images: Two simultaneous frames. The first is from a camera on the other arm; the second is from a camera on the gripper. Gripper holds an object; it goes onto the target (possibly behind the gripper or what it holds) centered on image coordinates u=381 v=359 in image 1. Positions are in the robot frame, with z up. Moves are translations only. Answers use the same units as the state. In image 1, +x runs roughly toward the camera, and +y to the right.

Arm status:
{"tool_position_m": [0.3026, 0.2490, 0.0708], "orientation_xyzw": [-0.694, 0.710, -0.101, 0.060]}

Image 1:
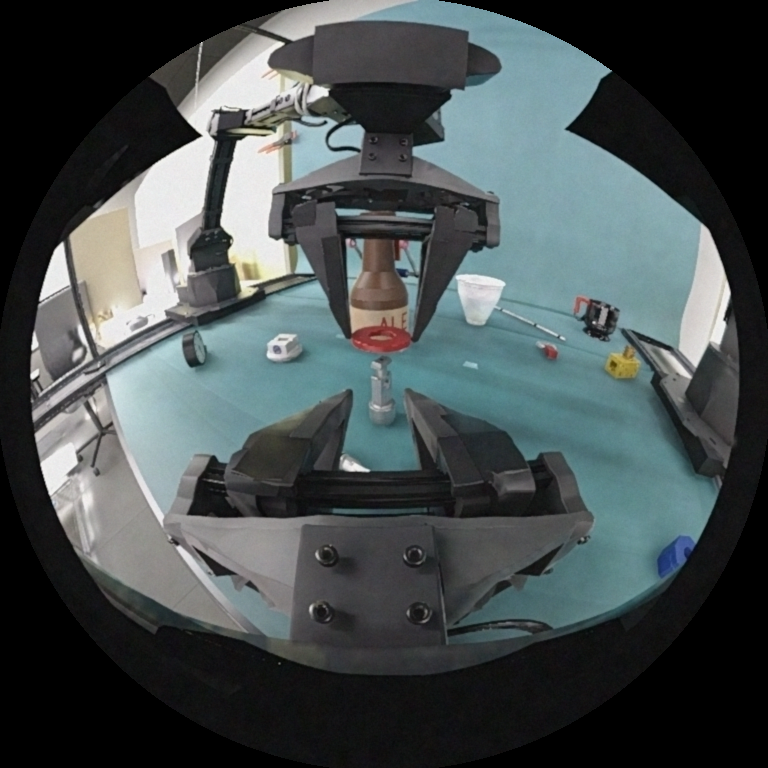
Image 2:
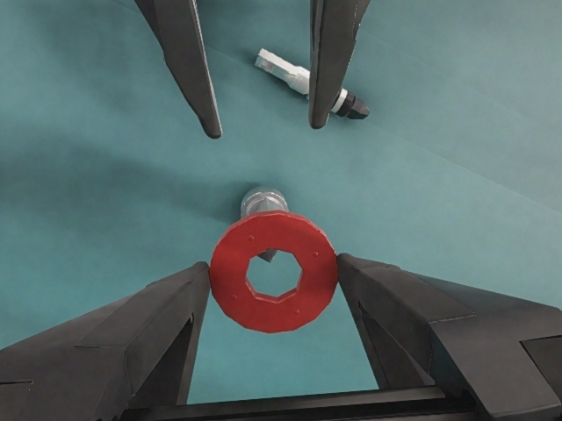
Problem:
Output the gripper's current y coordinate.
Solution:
0.2490
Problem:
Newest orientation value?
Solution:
[-0.694, 0.710, -0.101, 0.060]
